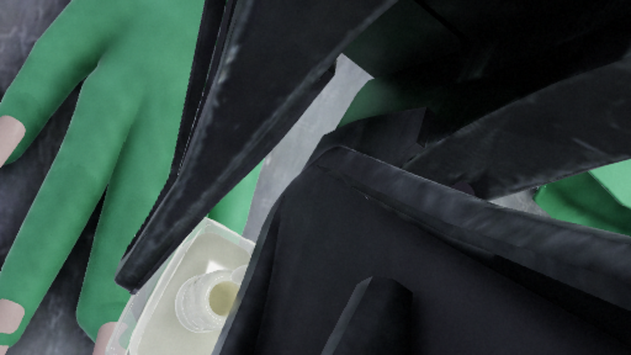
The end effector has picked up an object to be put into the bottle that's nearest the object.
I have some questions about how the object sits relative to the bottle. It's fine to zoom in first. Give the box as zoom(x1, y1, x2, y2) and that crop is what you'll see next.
zoom(140, 220, 270, 350)
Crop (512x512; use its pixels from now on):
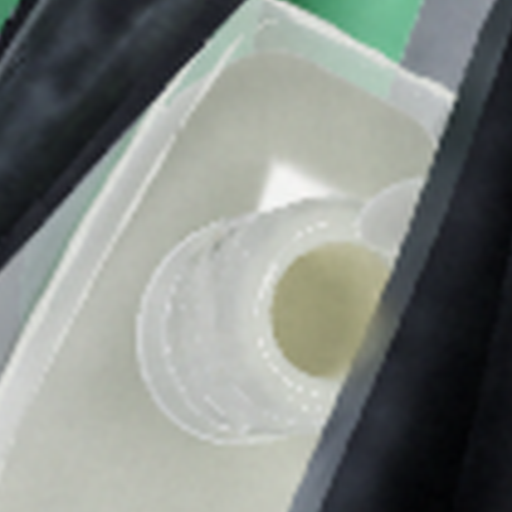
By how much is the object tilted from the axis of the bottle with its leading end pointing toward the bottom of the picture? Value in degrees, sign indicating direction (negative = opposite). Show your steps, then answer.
Leading end at (380, 217)
10 mm back along its center line: (477, 214)
If it were straight, that would be at (464, 189)
The difference has a component of 26.7 px toward the bottom of the picture
At about 23.2 px/mm, that's 26.7 / 23.2 = 1.2 mm
Its back end leans asin(1.2 / 10) = 7° that way, so its leading end points toward the top of the picture
So: -7
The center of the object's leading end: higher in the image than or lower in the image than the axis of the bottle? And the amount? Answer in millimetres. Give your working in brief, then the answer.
Leading end at (380, 217), bottle at (338, 309)
Gap along the axis ≈ 8.2 mm
Pushed straight in, it lands at (319, 236)
Its miss has a component of 75.0 px toward the top of the picture
Scale that way ≈ 20.37 px/mm
Offset = 75.0 / 20.37 = 3.7 mm
So: Higher, 3.7 mm
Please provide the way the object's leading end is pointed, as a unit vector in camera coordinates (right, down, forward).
[-0.52, 0.14, 0.84]
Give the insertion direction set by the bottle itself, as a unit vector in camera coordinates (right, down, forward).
[-0.47, 0.25, 0.85]
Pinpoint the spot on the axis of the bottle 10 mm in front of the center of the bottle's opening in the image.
(415, 290)
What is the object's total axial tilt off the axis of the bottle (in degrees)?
7°
